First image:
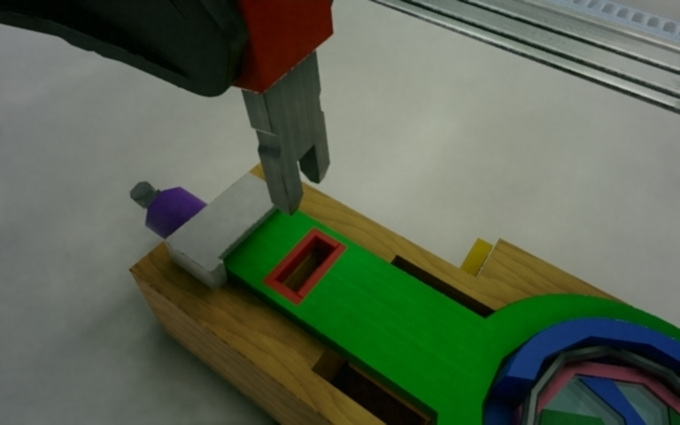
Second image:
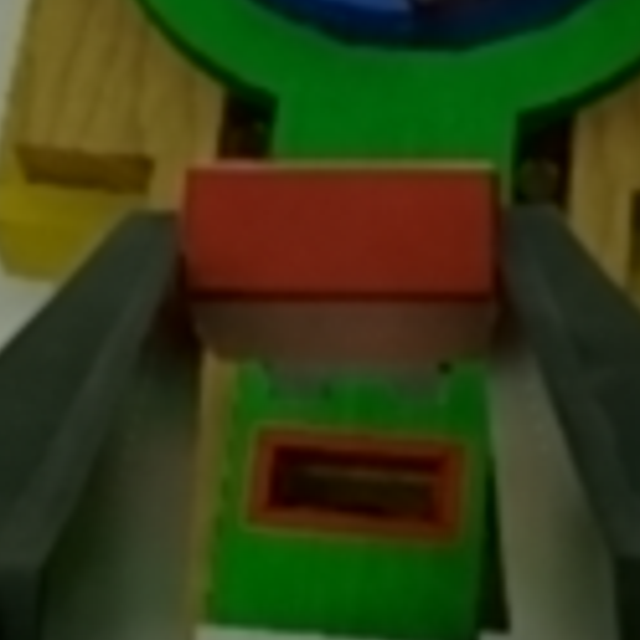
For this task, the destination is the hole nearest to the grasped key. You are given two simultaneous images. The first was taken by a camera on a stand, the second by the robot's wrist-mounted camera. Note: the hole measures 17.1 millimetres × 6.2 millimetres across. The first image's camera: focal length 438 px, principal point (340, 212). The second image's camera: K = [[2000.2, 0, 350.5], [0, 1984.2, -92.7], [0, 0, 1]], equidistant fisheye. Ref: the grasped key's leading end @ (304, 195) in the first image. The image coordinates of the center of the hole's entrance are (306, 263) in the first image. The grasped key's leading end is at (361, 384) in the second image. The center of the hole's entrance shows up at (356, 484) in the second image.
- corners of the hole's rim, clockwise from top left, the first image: (315, 237), (334, 248), (295, 292), (276, 279)
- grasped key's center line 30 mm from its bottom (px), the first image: (279, 67)
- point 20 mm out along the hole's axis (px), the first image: (306, 216)
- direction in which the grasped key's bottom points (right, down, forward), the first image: [0.08, 0.69, 0.72]
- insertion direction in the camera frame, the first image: [-0.06, 0.64, 0.76]
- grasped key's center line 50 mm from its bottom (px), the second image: (341, 237)
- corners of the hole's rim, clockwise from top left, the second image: (277, 448), (441, 461), (436, 519), (270, 505)
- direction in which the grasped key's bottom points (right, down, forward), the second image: [0.03, 0.43, 0.90]
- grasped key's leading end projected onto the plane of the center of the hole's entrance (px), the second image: (371, 480)
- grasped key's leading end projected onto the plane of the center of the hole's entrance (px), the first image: (304, 268)
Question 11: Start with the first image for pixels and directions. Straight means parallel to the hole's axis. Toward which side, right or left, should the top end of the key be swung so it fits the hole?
right
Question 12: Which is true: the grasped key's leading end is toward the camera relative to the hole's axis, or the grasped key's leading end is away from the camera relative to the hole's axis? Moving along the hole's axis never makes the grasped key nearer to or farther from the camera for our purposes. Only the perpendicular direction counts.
toward
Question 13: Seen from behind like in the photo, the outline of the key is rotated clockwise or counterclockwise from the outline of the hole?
counterclockwise
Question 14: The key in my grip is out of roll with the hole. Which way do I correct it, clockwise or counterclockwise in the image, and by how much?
Clockwise, by 4.7°.
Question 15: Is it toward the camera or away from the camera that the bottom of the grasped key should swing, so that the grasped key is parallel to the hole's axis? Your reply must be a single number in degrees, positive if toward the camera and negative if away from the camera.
-4.3
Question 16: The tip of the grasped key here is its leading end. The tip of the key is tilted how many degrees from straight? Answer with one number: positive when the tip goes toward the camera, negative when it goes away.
+4.3°
